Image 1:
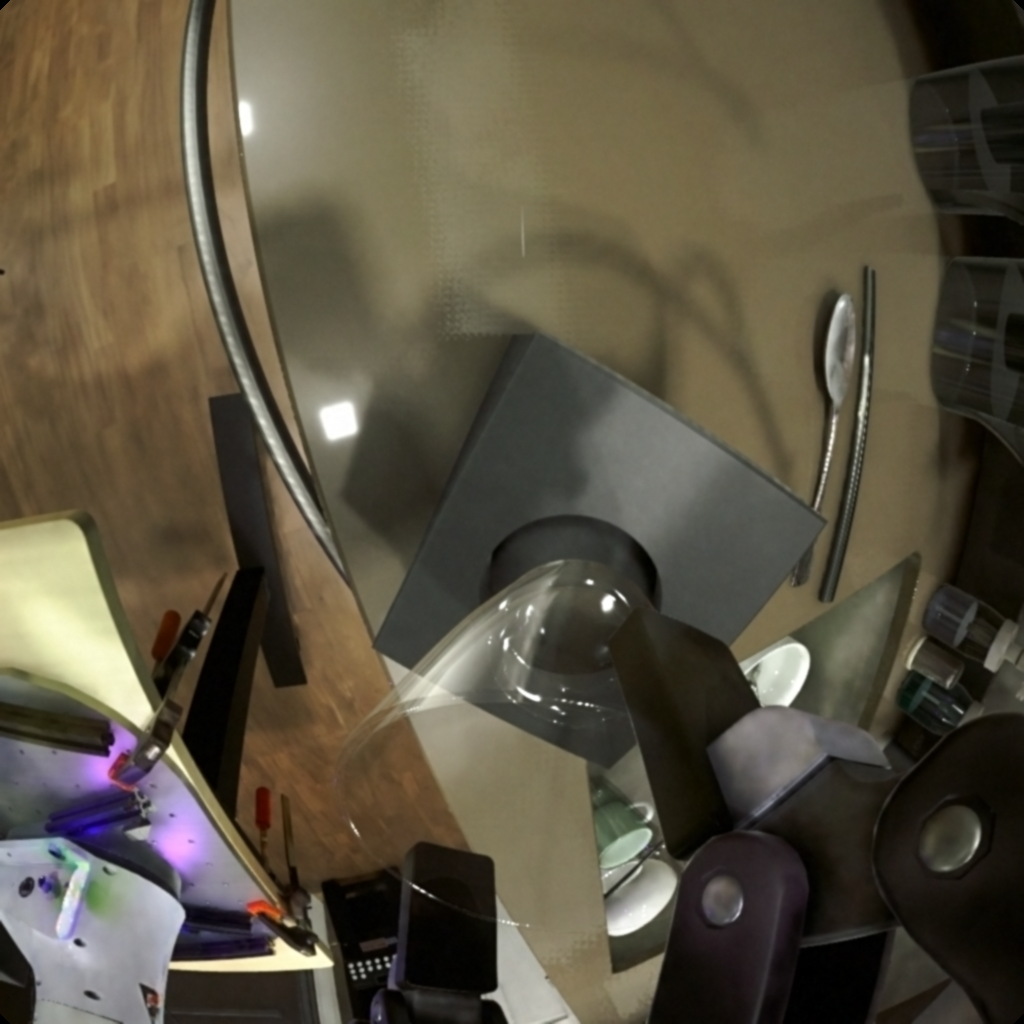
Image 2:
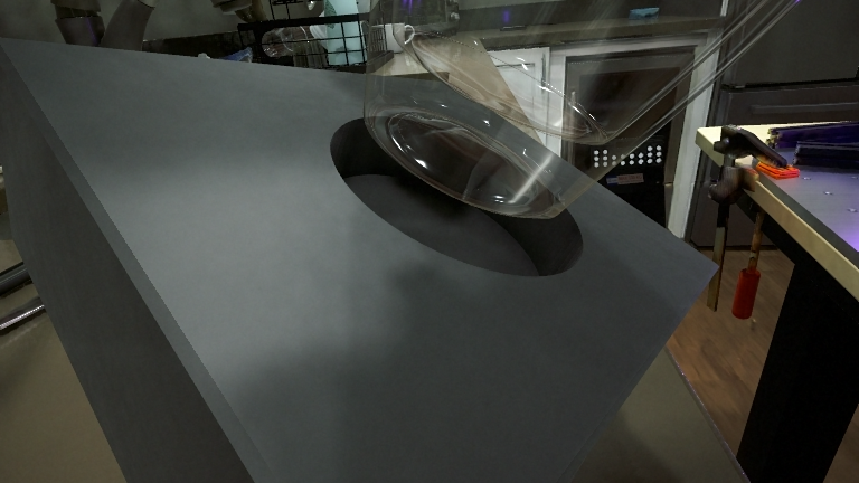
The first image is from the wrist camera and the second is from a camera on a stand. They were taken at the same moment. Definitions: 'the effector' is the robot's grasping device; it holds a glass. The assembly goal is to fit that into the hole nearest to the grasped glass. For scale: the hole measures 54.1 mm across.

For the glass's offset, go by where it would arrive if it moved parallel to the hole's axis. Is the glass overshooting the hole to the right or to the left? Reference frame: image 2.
left

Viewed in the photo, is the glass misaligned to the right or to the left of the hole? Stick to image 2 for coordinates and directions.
Left

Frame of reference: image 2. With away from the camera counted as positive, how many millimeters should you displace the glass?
-6.8 mm

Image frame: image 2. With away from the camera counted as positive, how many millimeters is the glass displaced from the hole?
6.8 mm

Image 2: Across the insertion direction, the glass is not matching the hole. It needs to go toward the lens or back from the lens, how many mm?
Toward the lens, 6.8 mm.
